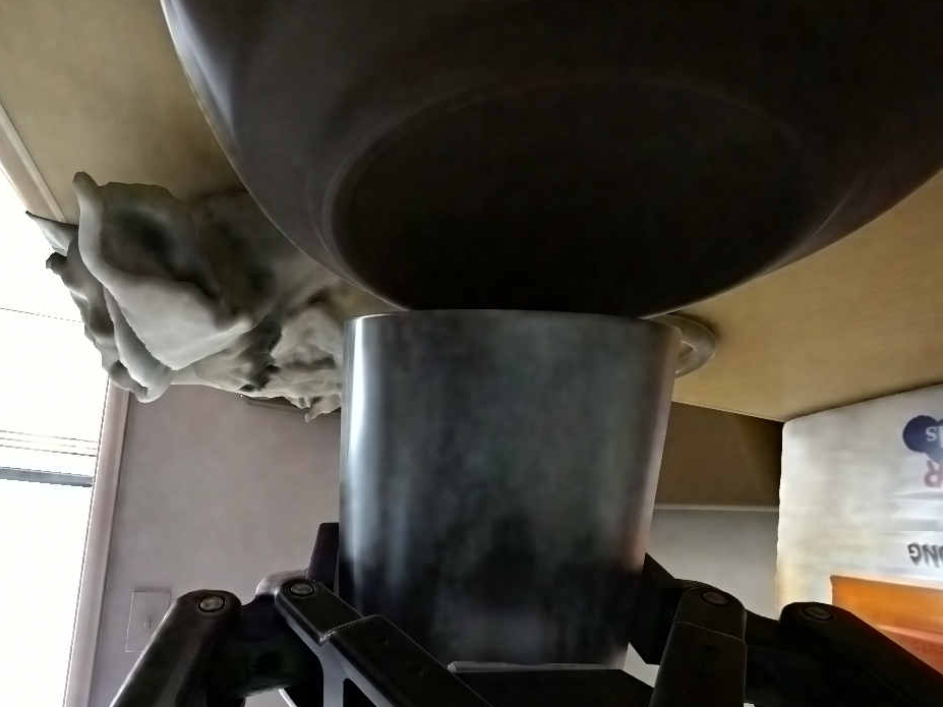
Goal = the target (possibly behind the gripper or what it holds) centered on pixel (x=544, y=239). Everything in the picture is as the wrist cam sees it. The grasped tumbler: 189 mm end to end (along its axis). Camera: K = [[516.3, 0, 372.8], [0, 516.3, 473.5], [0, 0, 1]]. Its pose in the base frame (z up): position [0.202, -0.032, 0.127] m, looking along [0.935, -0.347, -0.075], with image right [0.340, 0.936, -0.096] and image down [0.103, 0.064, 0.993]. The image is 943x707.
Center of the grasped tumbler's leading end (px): x=501, y=329
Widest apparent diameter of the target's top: 453 px
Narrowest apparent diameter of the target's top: 238 px
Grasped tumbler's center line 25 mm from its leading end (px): x=492, y=427
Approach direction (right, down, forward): [0.10, -0.99, 0.07]
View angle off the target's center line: 61°
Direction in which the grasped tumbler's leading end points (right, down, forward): [0.05, -0.98, -0.19]
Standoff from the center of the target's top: 17 mm
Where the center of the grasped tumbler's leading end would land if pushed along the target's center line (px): x=506, y=265
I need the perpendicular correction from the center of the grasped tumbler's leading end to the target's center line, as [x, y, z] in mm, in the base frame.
[-11.0, 9.7, 0.0]
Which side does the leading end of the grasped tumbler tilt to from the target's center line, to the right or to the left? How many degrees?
1° right
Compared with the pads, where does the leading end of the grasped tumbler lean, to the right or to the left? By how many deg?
1° right
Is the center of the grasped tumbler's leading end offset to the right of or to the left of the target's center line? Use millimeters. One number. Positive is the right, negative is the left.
-9
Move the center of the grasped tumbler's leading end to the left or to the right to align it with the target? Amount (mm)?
9 mm right
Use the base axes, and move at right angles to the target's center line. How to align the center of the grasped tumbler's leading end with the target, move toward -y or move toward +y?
+y
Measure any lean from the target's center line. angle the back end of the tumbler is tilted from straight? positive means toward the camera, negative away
-15°
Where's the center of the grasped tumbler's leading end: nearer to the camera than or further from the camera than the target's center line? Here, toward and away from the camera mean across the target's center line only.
Further
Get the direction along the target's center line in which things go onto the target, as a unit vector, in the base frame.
[0.00, 0.00, -1.00]
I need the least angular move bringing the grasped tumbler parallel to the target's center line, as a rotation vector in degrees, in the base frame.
[-3, -15, 0]
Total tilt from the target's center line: 15°
